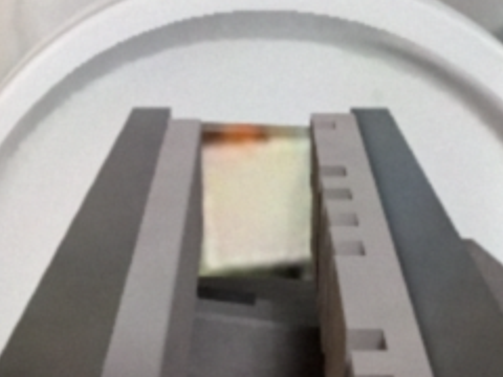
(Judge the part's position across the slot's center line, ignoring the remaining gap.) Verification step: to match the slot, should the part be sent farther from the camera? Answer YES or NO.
YES
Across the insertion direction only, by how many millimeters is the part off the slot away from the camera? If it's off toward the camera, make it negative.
-2.7 mm
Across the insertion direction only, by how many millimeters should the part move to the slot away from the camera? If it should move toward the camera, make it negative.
+2.7 mm
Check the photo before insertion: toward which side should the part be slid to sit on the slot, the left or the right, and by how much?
The left, 5.9 mm
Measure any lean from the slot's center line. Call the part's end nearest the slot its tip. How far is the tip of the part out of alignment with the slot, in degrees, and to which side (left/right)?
5 degrees, right
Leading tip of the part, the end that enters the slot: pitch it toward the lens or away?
Toward the lens
